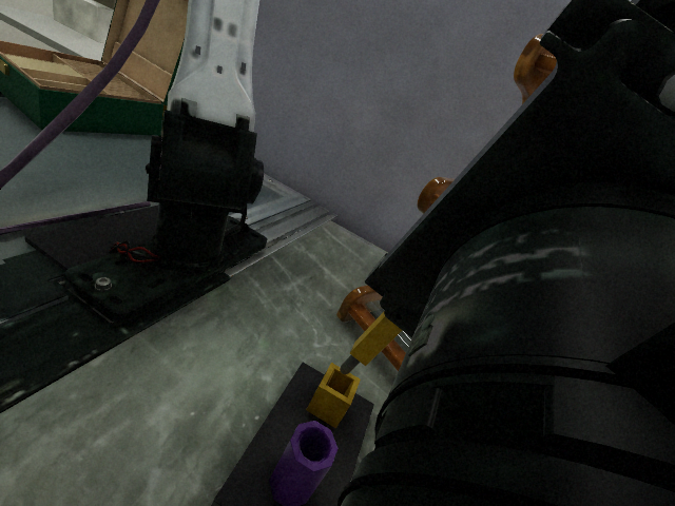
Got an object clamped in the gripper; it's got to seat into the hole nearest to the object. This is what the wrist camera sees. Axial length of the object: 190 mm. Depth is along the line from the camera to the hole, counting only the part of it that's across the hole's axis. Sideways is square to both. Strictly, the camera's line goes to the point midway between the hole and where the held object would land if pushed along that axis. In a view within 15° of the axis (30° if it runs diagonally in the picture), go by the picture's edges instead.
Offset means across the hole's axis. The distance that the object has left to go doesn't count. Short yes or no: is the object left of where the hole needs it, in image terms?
Yes
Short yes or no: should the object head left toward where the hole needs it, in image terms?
No
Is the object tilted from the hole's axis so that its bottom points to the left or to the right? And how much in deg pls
Left, 11°
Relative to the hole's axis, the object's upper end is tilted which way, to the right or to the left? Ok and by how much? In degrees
Right, 11°
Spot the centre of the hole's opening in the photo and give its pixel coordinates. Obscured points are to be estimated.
[340, 382]
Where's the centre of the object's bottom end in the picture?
[342, 371]
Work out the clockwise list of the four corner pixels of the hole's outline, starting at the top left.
[334, 368], [353, 380], [347, 396], [326, 384]
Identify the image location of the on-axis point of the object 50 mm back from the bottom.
[383, 329]
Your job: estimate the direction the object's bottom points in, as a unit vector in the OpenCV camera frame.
[-0.54, 0.71, 0.45]
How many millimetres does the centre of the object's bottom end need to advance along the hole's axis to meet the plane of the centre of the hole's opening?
9.9 mm
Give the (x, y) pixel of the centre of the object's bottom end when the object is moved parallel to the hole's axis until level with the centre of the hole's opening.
[338, 379]
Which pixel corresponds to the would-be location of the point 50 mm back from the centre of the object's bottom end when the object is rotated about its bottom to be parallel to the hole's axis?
[370, 323]
